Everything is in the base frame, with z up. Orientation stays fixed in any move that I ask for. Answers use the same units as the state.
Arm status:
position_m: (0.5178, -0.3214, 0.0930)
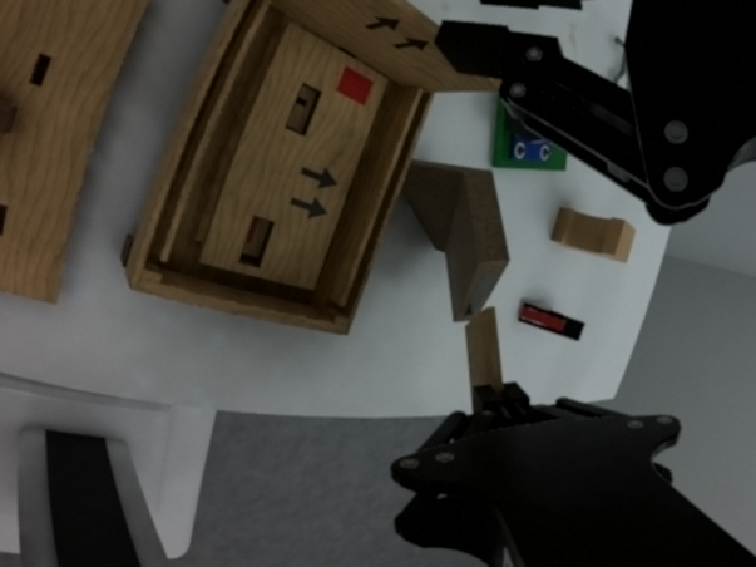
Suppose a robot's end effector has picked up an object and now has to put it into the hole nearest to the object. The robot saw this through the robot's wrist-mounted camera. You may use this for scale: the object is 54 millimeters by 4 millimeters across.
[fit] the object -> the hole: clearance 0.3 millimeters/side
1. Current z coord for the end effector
0.0930 m
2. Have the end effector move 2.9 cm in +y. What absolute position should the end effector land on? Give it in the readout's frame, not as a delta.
(0.5178, -0.2924, 0.0930)
